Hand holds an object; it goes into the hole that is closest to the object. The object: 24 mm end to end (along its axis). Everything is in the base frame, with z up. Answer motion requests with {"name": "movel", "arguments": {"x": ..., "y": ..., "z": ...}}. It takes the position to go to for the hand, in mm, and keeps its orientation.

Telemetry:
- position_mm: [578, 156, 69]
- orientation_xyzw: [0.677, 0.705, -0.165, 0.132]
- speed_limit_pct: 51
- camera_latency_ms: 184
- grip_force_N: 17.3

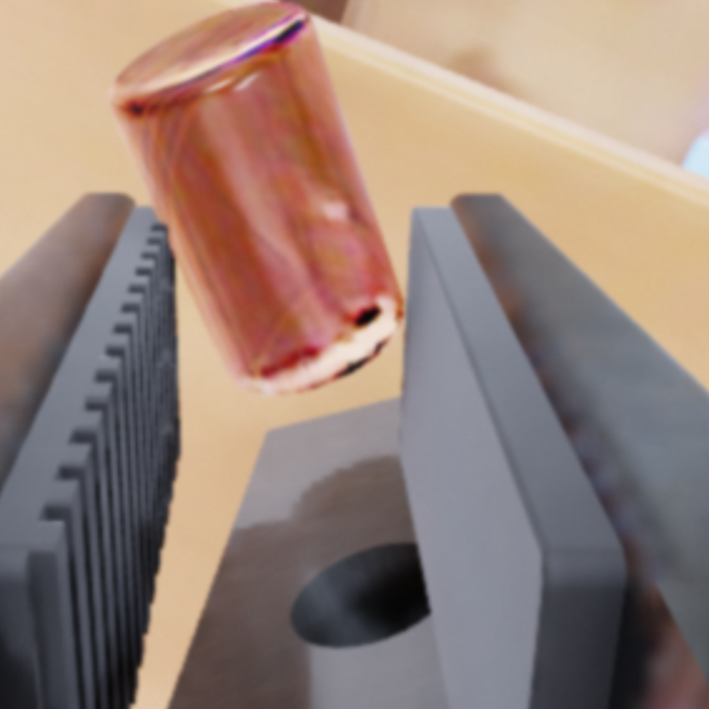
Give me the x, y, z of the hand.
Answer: [578, 156, 69]
